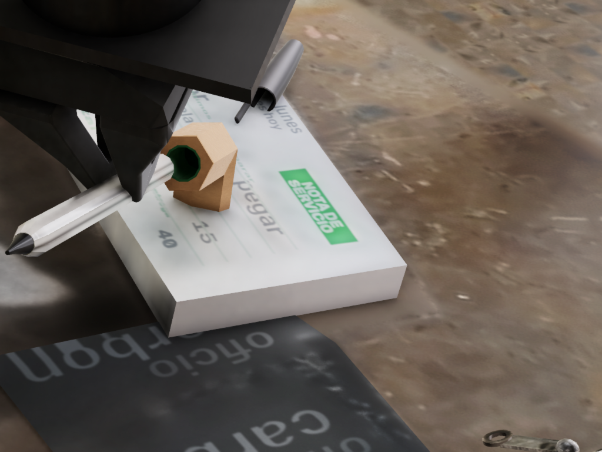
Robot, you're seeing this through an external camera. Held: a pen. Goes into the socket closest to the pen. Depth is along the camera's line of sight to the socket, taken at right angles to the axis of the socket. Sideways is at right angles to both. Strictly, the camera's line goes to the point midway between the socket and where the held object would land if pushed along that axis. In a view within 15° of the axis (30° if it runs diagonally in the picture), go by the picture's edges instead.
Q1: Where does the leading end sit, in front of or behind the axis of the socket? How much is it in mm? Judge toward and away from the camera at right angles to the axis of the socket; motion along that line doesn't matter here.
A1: behind, 5.5 mm
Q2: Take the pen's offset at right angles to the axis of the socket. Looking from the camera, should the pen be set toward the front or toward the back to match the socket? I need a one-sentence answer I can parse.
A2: It should be set toward the front.
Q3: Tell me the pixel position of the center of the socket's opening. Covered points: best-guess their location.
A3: (182, 163)
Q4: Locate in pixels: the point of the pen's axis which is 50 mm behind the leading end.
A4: (117, 191)
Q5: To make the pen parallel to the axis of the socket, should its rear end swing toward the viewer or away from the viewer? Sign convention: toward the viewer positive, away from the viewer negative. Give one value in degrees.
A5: 0
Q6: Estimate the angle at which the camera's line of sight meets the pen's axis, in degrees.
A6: 18 degrees
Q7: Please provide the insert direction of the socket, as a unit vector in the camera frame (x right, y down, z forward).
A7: [0.20, -0.18, 0.96]
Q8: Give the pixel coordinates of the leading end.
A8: (159, 168)
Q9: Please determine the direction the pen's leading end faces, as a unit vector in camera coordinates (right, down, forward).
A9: [0.20, -0.17, 0.96]
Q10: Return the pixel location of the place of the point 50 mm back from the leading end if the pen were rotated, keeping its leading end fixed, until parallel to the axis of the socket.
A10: (116, 192)
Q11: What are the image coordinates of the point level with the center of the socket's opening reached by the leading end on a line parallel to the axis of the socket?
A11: (165, 164)
